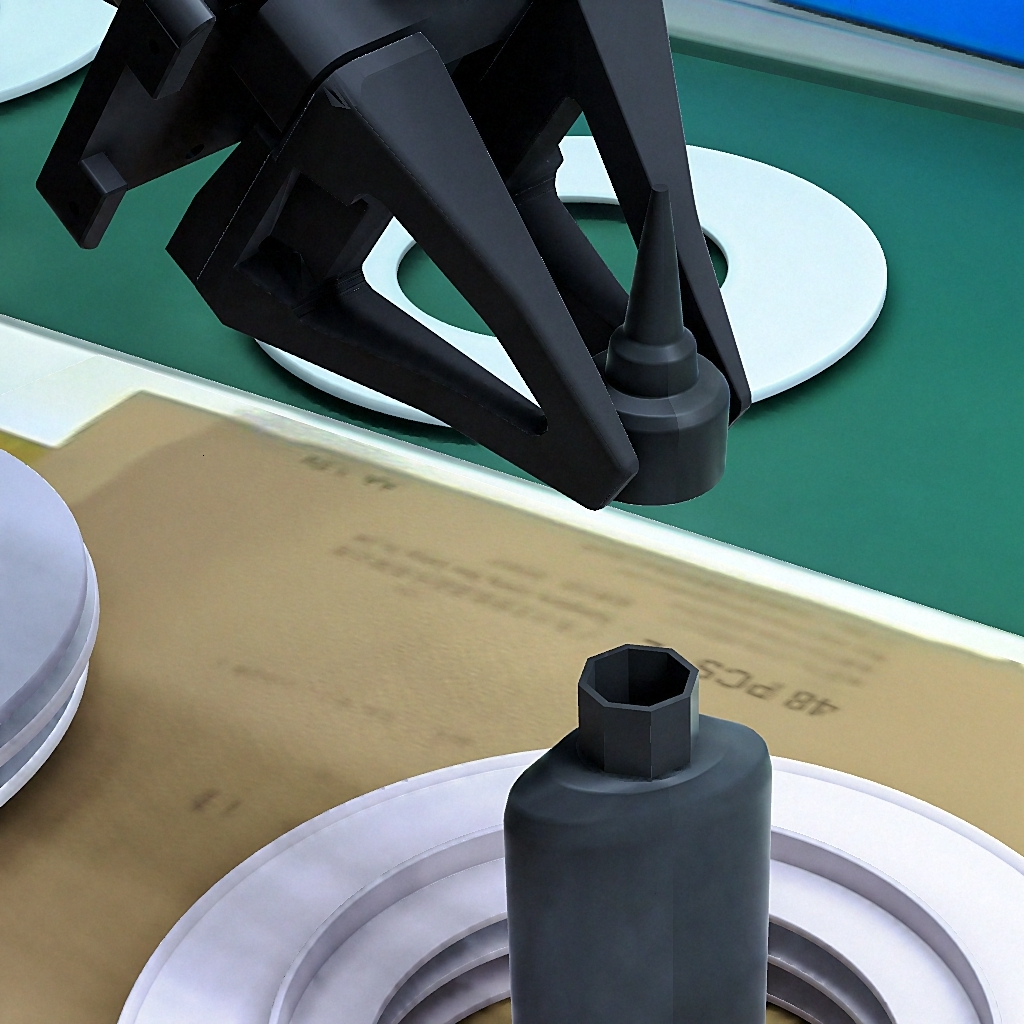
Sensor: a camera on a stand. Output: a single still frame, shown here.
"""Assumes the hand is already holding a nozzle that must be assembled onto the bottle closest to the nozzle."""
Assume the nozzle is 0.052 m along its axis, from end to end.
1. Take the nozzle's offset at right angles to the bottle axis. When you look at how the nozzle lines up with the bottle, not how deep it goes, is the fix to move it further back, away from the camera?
No
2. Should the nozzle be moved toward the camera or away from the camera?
toward the camera
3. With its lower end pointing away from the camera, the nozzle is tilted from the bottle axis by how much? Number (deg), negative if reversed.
4.2
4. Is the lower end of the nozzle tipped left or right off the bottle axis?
left
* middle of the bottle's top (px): (638, 677)
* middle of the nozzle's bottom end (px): (647, 462)
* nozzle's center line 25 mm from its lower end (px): (653, 334)
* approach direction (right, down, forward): [0.03, 0.86, 0.51]
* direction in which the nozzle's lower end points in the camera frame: [-0.01, 0.82, 0.57]
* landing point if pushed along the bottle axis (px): (648, 650)
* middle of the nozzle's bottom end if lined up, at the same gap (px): (637, 487)
